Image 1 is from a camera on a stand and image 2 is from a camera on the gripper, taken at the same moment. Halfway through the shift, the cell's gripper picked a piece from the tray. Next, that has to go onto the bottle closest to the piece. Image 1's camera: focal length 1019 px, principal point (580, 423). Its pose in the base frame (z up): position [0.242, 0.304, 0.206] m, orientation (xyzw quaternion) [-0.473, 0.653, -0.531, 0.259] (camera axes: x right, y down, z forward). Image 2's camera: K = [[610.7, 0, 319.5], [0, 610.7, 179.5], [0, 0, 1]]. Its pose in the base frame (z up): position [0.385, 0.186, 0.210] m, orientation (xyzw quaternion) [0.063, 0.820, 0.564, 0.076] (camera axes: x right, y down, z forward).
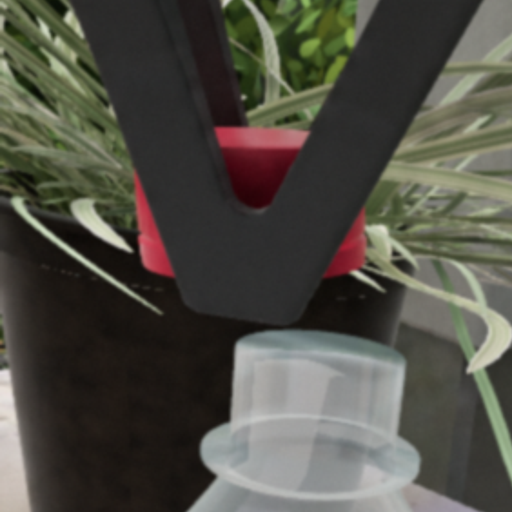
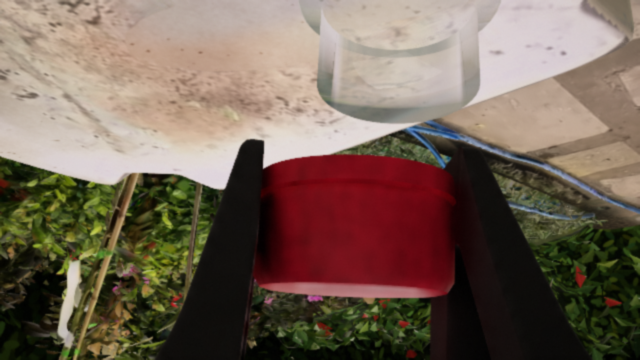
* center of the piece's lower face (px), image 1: (257, 259)
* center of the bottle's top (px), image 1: (322, 352)
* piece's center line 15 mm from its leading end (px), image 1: (251, 156)
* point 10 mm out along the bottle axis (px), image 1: (328, 287)
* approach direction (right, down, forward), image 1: [-0.16, 0.94, 0.30]
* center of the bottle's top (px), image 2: (397, 88)
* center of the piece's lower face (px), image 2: (355, 181)
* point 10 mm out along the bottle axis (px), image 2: (396, 147)
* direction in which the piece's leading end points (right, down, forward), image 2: [0.04, -0.97, 0.24]
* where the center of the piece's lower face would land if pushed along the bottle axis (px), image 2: (357, 116)
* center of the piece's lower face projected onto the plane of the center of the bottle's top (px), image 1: (252, 336)
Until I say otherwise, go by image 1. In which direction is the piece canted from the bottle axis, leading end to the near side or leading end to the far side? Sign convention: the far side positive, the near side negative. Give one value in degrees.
1
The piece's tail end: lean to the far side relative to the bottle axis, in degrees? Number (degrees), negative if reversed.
-1
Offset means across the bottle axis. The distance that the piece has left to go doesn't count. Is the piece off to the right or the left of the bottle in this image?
The left
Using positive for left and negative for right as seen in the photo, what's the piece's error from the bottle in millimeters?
+10 mm
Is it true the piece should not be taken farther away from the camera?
Yes
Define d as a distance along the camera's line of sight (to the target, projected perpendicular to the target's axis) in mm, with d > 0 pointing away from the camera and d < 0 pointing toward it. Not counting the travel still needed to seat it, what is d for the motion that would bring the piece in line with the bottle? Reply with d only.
-6
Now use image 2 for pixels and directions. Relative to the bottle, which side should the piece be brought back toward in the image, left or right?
Right
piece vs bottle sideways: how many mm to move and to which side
6 mm, right
